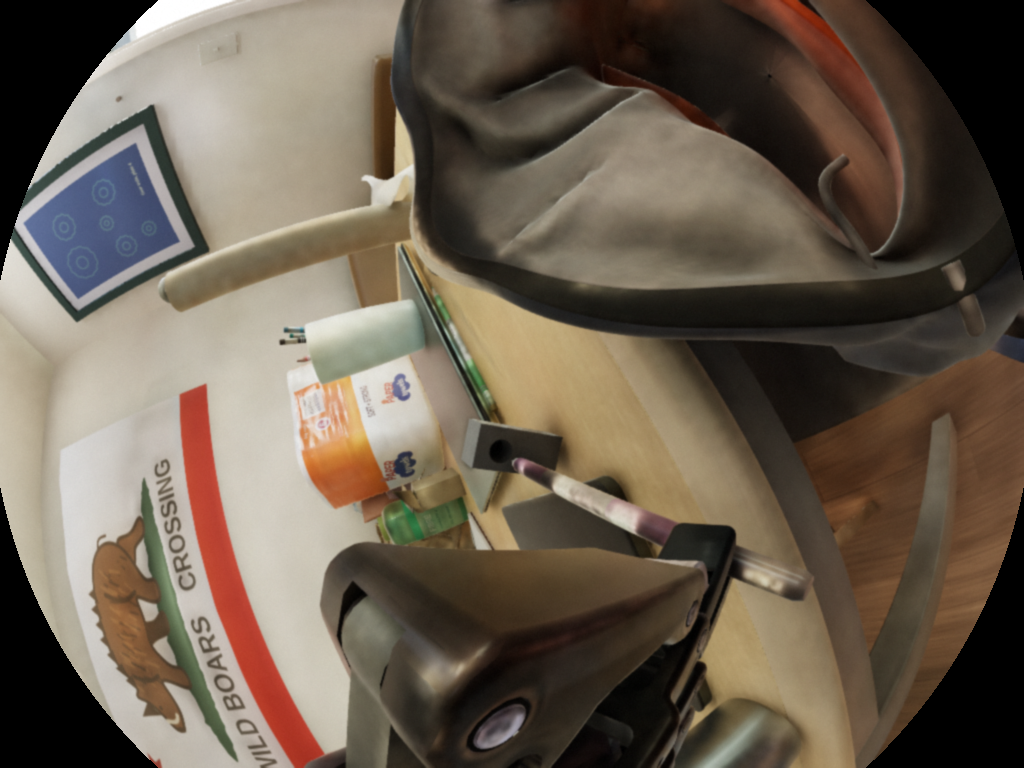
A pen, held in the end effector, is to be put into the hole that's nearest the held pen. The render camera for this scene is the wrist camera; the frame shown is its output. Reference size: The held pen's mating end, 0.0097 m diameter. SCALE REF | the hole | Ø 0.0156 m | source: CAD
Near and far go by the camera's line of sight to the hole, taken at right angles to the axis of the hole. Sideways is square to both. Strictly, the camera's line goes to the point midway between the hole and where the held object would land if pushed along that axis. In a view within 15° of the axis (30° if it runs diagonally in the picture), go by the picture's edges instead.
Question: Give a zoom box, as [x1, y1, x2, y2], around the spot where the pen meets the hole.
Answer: [460, 410, 560, 510]
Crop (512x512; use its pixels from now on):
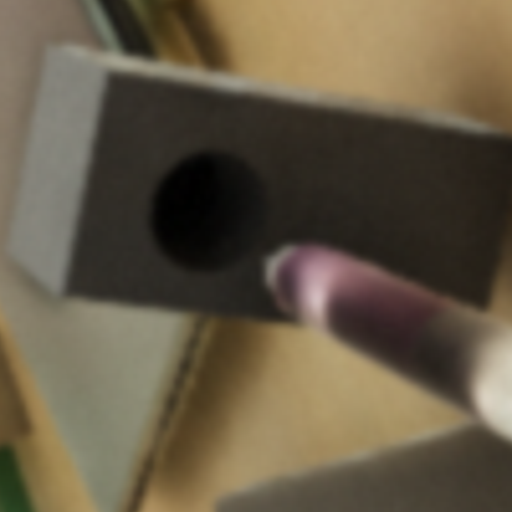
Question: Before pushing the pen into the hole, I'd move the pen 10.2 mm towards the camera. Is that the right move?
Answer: Yes. It's already straight, so go ahead.
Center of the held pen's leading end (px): [266, 260]
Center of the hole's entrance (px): [209, 212]
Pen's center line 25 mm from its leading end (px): [359, 307]
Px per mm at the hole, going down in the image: 8.0
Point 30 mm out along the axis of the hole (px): [311, 269]
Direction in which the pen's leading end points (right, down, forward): [-0.43, -0.03, 0.90]
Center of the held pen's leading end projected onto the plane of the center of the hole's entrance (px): [266, 259]
